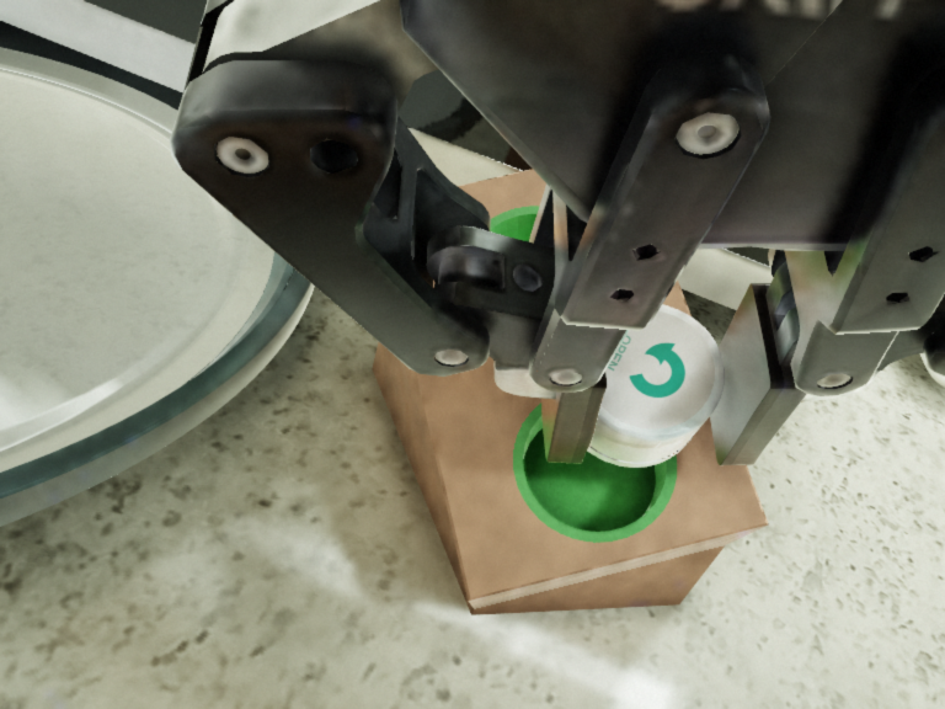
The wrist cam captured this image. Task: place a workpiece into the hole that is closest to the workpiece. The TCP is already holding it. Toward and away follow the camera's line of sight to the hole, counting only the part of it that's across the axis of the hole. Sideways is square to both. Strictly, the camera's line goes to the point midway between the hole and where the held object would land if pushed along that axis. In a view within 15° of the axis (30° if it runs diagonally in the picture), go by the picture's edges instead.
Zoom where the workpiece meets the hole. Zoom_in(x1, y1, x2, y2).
zoom_in(450, 180, 830, 560)
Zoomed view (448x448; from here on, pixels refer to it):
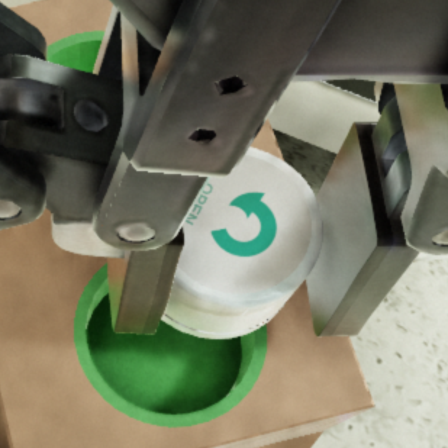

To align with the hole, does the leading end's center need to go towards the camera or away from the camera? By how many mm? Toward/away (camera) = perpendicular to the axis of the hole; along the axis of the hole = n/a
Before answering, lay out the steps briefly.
Leading end at (211, 261), hole at (169, 331)
Gap along the axis ≈ 6.2 mm
Pushed straight in, it lands at (206, 271)
Its miss has a component of 70.6 px away from the camera
Scale that way ≈ 4.91 px/mm
Offset = 70.6 / 4.91 = 14.4 mm
Answer: towards, 14.4 mm

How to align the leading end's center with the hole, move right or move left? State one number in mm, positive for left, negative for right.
1.2

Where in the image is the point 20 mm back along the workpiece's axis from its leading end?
(230, 226)

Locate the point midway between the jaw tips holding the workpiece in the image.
(228, 284)

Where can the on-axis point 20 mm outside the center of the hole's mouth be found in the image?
(182, 305)

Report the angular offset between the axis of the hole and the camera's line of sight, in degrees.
14°

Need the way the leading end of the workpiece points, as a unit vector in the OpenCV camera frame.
[0.02, 0.36, 0.93]
